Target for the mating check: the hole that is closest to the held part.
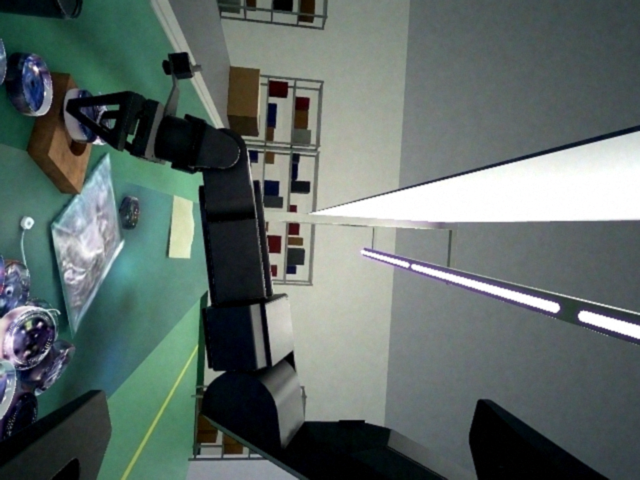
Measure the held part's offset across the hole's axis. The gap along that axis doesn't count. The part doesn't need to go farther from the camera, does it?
Yes, it does.
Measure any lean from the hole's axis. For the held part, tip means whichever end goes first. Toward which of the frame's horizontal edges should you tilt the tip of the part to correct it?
Toward the top edge
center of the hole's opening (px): (77, 129)
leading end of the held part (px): (75, 116)
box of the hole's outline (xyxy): [64, 101, 88, 156]
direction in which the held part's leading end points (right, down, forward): [-0.99, 0.01, -0.12]
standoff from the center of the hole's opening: 5.3 mm
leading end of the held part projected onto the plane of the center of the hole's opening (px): (70, 115)
